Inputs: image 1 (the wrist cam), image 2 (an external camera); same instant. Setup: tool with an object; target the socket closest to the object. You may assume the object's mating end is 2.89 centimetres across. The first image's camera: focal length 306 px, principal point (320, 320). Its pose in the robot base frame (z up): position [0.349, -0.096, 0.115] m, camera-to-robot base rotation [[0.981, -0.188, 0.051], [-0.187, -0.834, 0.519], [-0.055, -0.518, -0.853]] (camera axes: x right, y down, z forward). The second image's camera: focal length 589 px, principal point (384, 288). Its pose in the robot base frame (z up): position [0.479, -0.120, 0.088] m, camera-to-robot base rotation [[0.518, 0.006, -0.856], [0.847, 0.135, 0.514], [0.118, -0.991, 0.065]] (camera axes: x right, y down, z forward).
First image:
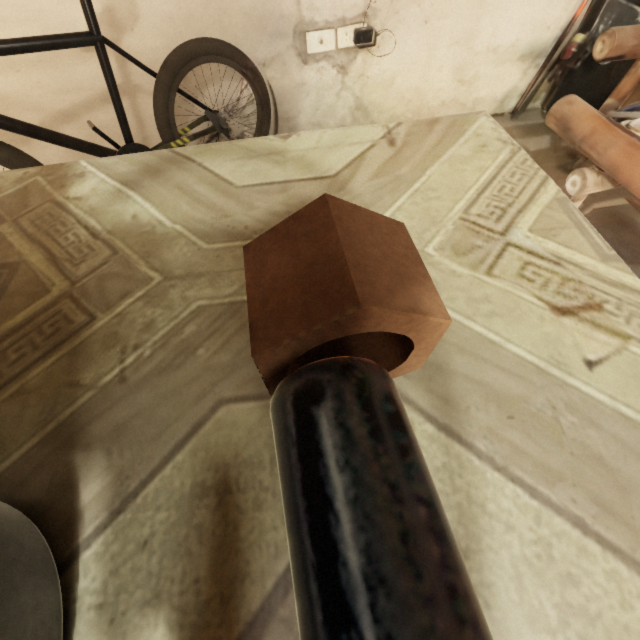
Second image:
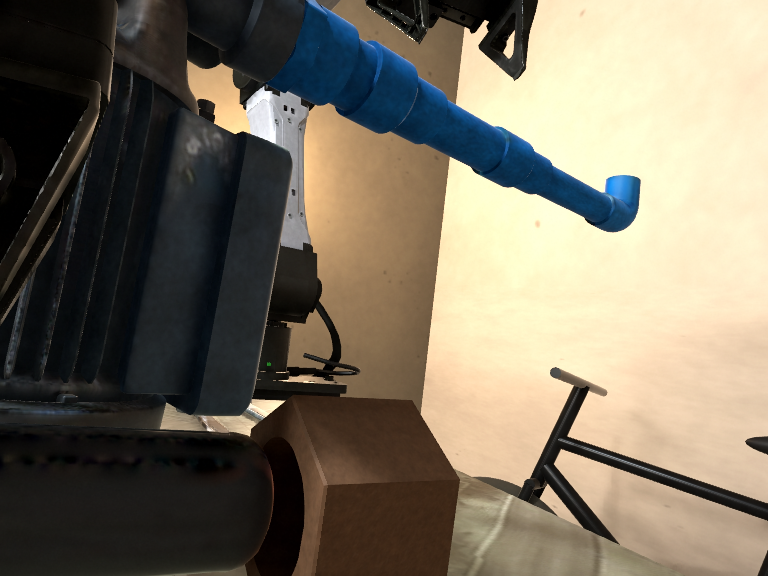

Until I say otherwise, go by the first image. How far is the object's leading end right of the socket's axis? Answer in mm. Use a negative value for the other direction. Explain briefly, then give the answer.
Leading end at (326, 375), socket at (351, 364)
Gap along the axis ≈ 1.6 mm
Pushed straight in, it lands at (325, 368)
Its miss has a component of 25.9 px left
Scale that way ≈ 4.14 px/mm
Offset = 25.9 / 4.14 = 6.3 mm
So: -6.3
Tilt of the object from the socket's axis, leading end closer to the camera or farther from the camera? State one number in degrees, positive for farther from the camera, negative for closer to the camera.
+2
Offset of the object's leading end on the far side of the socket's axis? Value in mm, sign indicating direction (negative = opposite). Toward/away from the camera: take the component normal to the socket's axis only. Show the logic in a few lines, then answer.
The first image: leading end at (326, 375), socket at (351, 364)
The second image: leading end at (257, 498), socket at (274, 509)
Let g be the gap along the axis, d the offset away from the first image's camera, and s the offset to the right in the first image
s ≈ -6.2 mm
In the first image it looks 1.0 mm out along the axis: 0.93 g + 0.37 d + 0.02 s = 1.0
In the second image it looks -2.5 mm across the axis (down is positive): 0.97 d + 0.25 s = -2.5
Solving: g = 1.6 mm, d = -1.0 mm
So: -1.0
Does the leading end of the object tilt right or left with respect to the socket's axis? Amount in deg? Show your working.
Leading end at (326, 375)
30 mm back along its center line: (361, 523)
If it were straight, that would be at (358, 523)
The difference has a component of 3.5 px right
At about 5.39 px/mm, that's 3.5 / 5.39 = 0.6 mm
Its back end leans asin(0.6 / 30) = 1° that way, so its leading end points left
So: left, 1 deg
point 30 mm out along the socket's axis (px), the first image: (388, 506)
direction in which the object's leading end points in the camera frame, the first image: [-0.20, -0.81, 0.55]
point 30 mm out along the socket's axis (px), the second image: (124, 518)
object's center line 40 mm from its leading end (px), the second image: (56, 502)
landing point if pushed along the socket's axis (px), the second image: (264, 498)
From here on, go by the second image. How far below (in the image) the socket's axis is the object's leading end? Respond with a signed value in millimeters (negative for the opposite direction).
-2.4
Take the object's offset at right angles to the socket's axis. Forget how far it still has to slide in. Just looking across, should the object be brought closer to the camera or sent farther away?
closer
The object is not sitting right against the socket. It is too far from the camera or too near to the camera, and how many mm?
Too far from the camera, by 5.8 mm.
